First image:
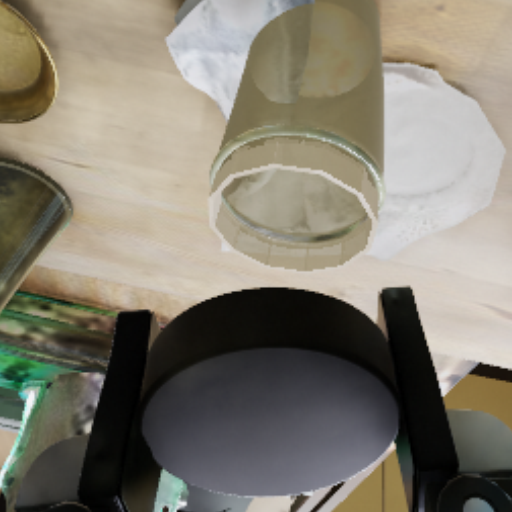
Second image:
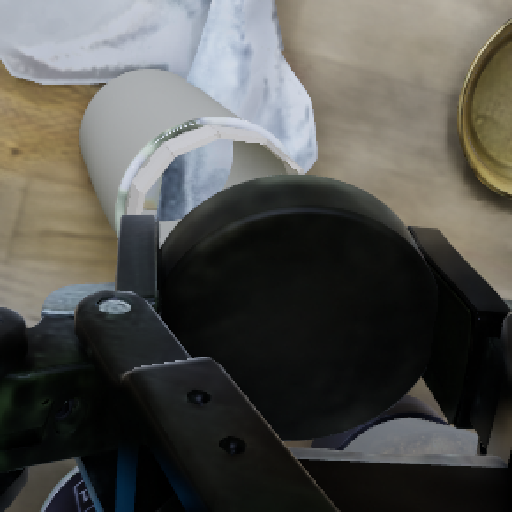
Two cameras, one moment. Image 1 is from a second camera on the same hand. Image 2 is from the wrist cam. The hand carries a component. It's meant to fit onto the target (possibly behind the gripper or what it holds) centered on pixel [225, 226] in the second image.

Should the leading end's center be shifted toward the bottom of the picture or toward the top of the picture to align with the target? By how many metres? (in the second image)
0.0003 m up
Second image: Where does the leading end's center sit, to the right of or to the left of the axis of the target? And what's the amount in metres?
0.0005 m left
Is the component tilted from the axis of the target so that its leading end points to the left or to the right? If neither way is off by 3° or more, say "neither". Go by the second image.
right
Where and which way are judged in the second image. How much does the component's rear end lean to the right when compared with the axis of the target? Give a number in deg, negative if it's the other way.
-10.7
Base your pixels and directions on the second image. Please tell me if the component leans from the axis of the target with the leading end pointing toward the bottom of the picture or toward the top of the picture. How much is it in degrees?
11.0° up
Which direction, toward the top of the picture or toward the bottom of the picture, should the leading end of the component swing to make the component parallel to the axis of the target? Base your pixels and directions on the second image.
down
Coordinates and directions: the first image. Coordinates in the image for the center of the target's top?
(290, 224)
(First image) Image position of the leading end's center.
(270, 370)
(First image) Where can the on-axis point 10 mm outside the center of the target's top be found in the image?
(285, 256)
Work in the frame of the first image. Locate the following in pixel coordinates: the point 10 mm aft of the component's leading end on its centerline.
(270, 415)
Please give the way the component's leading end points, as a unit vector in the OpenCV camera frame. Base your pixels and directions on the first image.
[-0.03, -0.52, 0.85]
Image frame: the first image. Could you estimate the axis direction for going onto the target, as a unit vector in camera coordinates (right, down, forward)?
[0.14, -0.68, 0.72]
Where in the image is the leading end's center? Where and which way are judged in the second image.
(283, 292)
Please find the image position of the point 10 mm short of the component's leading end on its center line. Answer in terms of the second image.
(292, 324)
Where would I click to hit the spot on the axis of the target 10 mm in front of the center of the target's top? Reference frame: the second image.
(238, 240)
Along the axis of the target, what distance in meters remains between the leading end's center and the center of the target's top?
0.0393 m
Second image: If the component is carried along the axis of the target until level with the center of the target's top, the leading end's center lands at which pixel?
(223, 227)
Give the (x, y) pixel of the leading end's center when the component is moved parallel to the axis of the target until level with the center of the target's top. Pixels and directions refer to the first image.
(292, 223)
